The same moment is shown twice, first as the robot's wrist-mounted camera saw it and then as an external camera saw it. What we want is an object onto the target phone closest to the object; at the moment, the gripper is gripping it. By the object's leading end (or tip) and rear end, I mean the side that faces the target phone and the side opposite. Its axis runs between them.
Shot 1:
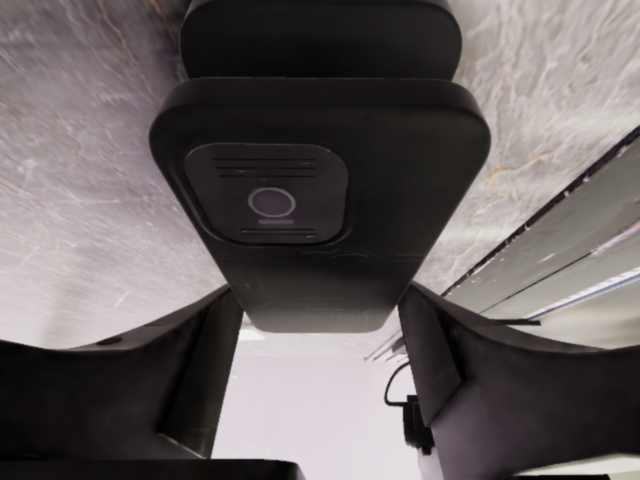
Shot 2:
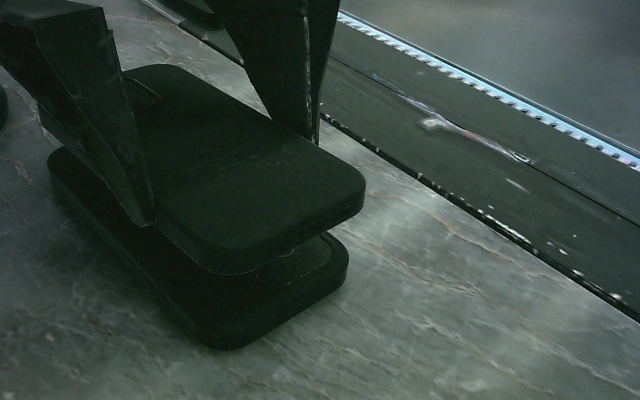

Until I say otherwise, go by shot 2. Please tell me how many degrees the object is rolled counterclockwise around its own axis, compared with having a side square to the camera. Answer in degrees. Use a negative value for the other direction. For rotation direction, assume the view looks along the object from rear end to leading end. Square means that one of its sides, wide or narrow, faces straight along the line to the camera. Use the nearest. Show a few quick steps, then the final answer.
Across its leading end, its midline runs from [109, 187] to [258, 132]
Square to the camera, that would run from [99, 163] to [276, 152]
So it's rolled about 31° counterclockwise
Answer: 31
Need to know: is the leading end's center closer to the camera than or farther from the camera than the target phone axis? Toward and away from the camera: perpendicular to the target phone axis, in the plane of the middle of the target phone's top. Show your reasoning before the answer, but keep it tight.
Shot 2: leading end at [190, 157], target phone at [188, 199]
Shot 1: leading end at [319, 255], target phone at [319, 203]
Let g be the gap along the axis, d the offset away from shot 2's camera, and s the offset to the right in shot 2
s ≈ 1.6 mm
In shot 2 it looks 18.0 mm out along the axis: 0.79 g + 0.61 d = 18.0
In shot 1 it looks 21.8 mm out along the axis: 0.81 g - 0.5 d + 0.32 s = 21.8
Solving: g = 24.7 mm, d = -2.5 mm
Answer: closer
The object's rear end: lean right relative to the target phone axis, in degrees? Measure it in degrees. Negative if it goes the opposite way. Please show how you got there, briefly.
Leading end at [190, 157]
10 mm back along its center line: [189, 137]
If it were straight, that would be at [189, 138]
The difference has a component of 0.7 px left
At about 2.42 px/mm, that's 0.7 / 2.42 = 0.3 mm
Its rear end leans asin(0.3 / 10) = 2° that way, so its leading end points right
Answer: -2
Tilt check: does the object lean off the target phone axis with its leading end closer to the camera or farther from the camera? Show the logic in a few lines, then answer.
Leading end at [190, 157]
10 mm back along its center line: [189, 137]
If it were straight, that would be at [189, 138]
The difference has a component of 0.6 px farther from the camera
At about 1.25 px/mm, that's 0.6 / 1.25 = 0.5 mm
Its rear end leans asin(0.5 / 10) = 3° that way, so its leading end points closer to the camera
Answer: closer
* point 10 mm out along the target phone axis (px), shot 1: [319, 222]
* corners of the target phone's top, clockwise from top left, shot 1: [163, 11], [478, 14], [374, 270], [263, 269]
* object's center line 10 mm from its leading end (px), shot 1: [319, 277]
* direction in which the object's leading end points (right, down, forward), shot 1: [0.00, -0.84, 0.54]
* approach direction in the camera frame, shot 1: [0.00, -0.87, 0.49]
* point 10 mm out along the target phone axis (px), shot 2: [187, 182]
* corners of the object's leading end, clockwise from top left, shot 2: [30, 117], [170, 79], [378, 205], [223, 288]
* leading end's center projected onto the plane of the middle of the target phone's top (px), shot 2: [192, 203]
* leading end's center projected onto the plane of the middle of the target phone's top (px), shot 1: [319, 207]
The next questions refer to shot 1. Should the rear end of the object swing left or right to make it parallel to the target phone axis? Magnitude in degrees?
0°
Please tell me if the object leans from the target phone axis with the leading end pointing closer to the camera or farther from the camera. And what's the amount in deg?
3° farther
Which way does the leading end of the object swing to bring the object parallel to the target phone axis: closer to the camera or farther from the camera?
closer
